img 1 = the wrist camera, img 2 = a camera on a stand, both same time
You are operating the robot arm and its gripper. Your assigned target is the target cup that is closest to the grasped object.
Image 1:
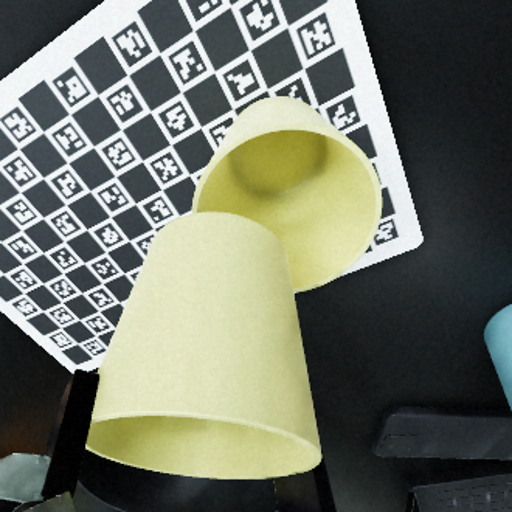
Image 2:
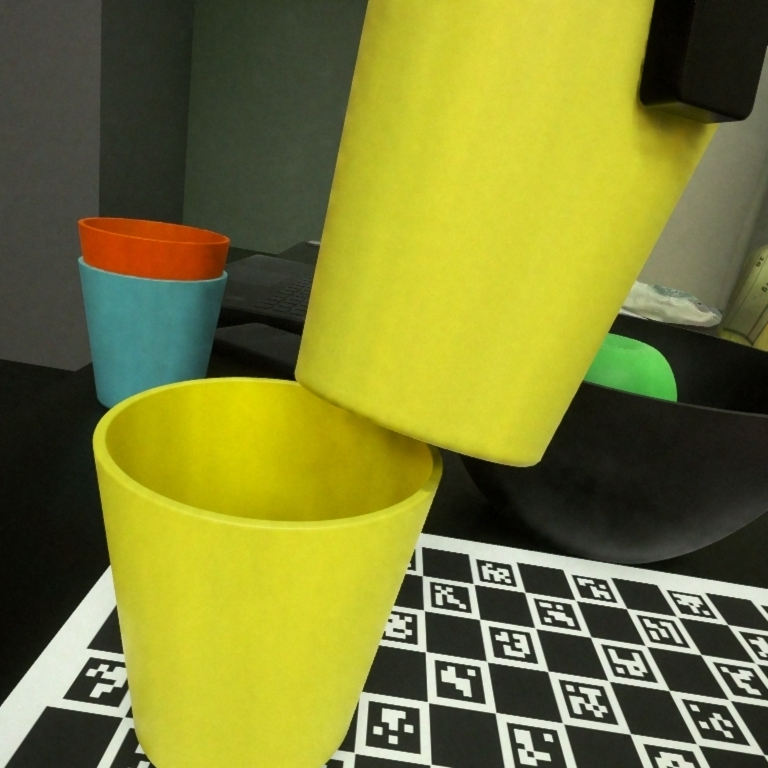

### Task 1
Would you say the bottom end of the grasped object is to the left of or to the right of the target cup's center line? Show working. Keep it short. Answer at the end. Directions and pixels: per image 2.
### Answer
Leading end at (413, 421), target cup at (278, 434)
Gap along the axis ≈ 8.9 mm
Pushed straight in, it lands at (406, 456)
Its miss has a component of 130.7 px to the right
Scale that way ≈ 4.3 px/mm
Offset = 130.7 / 4.3 = 30.4 mm
=> right
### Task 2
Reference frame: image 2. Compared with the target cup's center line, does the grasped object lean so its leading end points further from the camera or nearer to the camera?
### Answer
nearer
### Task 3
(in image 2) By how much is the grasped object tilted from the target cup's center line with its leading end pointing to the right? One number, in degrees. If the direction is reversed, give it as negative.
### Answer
-10
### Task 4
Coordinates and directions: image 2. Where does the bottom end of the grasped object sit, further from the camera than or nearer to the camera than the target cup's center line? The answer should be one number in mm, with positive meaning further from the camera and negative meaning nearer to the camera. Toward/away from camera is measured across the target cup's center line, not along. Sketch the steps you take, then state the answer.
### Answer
Image 2: leading end at (413, 421), target cup at (278, 434)
Image 1: leading end at (219, 259), target cup at (284, 221)
Let g be the gap along the axis, d the offset away from image 2's camera, and s the offset to the right in image 2
s ≈ 30.4 mm
In image 2 it looks 5.9 mm out along the axis: 0.91 g + 0.41 d - 0.05 s = 5.9
In image 1 it looks 11.7 mm out along the axis: 0.48 g + 0.83 d + 0.29 s = 11.7
Solving: g = 8.9 mm, d = -1.7 mm
=> -1.7
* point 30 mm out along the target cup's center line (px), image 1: (289, 261)
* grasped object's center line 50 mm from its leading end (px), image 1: (206, 367)
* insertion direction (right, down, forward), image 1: [0.05, -0.65, 0.76]
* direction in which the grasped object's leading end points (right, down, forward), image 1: [0.08, -0.84, 0.54]
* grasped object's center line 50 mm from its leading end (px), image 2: (488, 210)
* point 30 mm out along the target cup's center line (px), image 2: (292, 308)
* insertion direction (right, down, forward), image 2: [-0.16, 0.94, 0.31]
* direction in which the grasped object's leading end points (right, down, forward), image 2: [-0.33, 0.94, 0.07]
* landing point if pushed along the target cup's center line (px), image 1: (220, 248)
